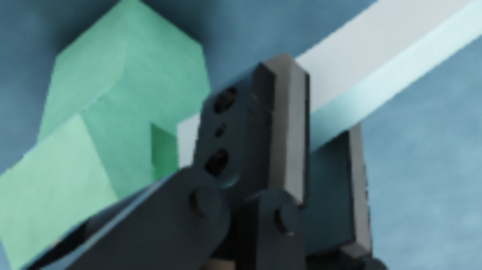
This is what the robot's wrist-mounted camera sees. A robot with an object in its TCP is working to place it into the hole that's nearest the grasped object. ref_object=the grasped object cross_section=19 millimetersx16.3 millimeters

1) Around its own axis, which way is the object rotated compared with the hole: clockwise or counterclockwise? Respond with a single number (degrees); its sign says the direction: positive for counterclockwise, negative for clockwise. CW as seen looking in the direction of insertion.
-4
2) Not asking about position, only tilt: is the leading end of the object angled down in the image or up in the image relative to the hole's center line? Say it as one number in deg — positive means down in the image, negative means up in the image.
0
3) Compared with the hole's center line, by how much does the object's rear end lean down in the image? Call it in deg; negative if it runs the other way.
0
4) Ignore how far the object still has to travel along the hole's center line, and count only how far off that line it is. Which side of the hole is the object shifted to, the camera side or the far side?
The far side, 1.9 mm.
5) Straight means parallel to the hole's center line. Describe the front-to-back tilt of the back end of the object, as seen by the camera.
Leaning away from the camera
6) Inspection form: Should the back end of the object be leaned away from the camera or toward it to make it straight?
The back end should be leaned 2° toward the camera.
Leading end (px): [202, 168]
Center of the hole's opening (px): [178, 168]
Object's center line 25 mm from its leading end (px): [282, 111]
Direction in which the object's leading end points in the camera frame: [-0.77, 0.57, 0.29]
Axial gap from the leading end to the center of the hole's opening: 4.2 mm
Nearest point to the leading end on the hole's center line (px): [191, 159]
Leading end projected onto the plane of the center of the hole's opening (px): [190, 177]
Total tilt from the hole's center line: 2°
